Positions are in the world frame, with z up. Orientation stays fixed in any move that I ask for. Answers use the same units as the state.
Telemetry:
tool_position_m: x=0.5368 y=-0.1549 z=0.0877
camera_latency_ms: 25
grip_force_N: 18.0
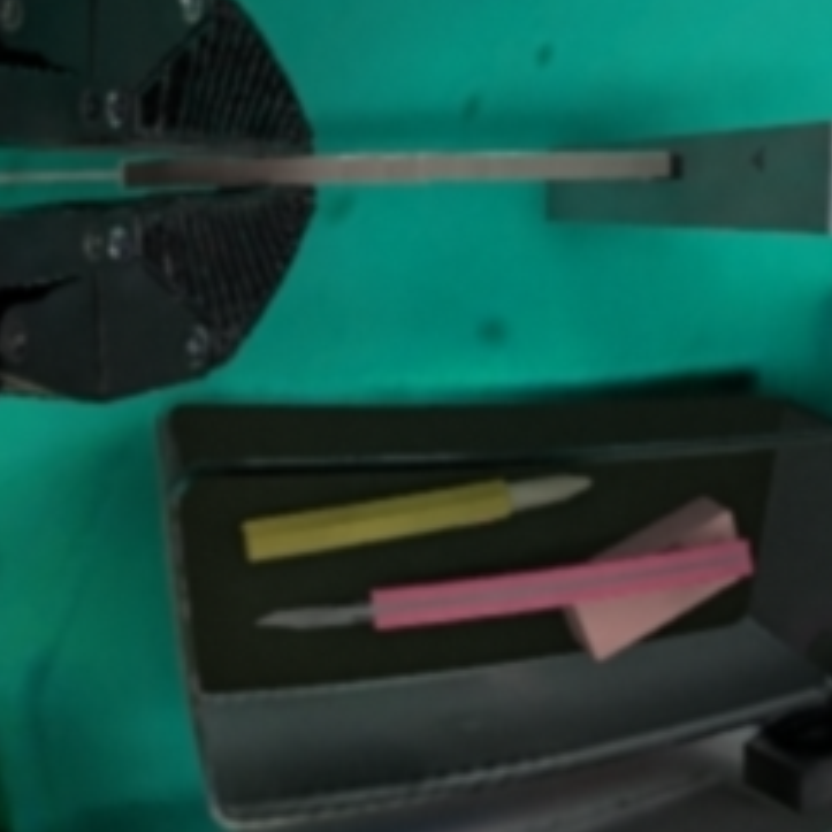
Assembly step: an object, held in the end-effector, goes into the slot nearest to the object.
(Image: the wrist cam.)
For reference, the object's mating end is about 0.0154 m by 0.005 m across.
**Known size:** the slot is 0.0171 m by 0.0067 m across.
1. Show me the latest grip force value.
18.0 N
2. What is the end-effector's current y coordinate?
-0.1549 m
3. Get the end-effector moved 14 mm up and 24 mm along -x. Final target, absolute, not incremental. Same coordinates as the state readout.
x=0.5128 y=-0.1549 z=0.1017
